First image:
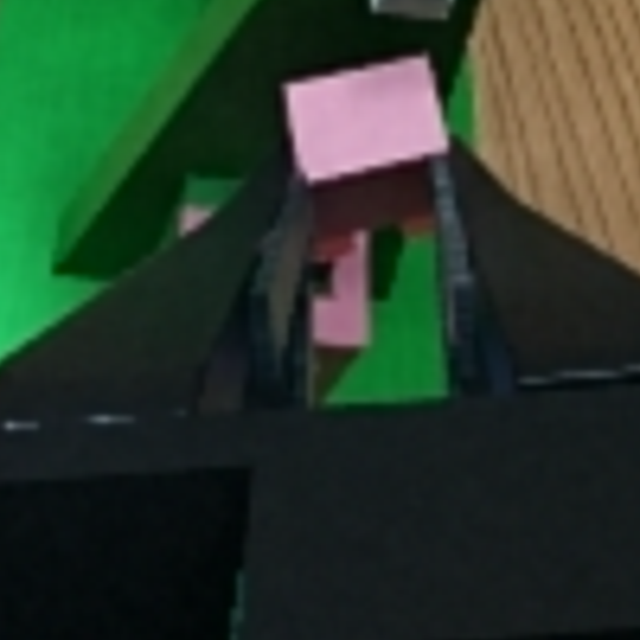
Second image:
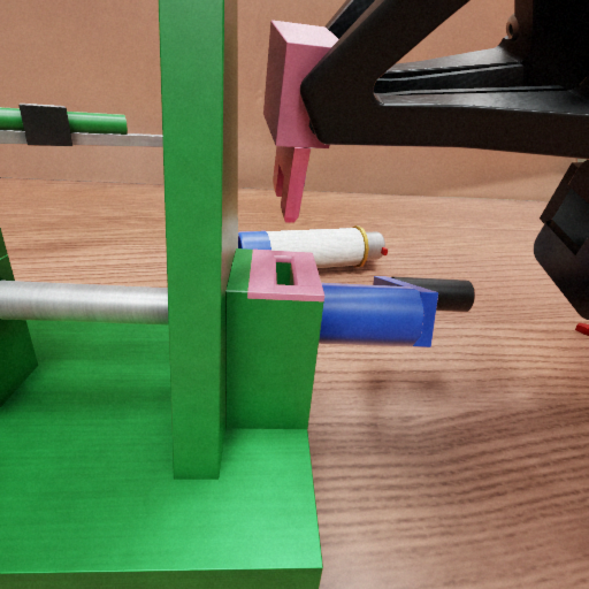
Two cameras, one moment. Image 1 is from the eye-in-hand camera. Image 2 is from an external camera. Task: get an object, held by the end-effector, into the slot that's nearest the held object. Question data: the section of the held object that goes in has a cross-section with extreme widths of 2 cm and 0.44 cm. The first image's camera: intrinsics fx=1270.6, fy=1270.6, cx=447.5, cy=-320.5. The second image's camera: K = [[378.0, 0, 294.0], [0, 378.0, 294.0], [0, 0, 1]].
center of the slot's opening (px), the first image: [275, 275]
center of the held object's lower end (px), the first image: [378, 238]
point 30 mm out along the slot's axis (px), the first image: [320, 197]
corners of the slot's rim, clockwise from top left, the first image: [214, 253], [336, 262], [336, 297], [211, 288]
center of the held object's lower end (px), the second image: [283, 205]
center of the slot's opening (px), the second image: [284, 269]
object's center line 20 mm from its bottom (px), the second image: [293, 142]
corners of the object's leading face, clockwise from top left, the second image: [272, 189], [284, 189], [296, 224], [283, 224]
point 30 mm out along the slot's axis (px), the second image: [292, 163]
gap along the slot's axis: 15.5 mm
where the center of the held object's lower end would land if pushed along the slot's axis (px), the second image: [280, 253]
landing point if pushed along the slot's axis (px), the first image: [352, 276]
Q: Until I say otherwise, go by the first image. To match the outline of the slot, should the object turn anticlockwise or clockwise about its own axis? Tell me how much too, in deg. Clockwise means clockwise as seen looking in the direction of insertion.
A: 10.9 deg clockwise
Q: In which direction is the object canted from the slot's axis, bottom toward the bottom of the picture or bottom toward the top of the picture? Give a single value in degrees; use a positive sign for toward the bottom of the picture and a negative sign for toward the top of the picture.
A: -3.9
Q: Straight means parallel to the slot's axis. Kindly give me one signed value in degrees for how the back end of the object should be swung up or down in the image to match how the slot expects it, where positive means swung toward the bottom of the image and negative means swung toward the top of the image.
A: -3.9°
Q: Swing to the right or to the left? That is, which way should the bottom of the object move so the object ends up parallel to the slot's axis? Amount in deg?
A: 18.1 deg left
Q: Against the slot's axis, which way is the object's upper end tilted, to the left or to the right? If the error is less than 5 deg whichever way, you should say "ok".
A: left
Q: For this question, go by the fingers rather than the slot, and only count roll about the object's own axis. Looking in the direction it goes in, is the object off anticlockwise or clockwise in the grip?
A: anticlockwise
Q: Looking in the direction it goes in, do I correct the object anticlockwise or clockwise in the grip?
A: clockwise
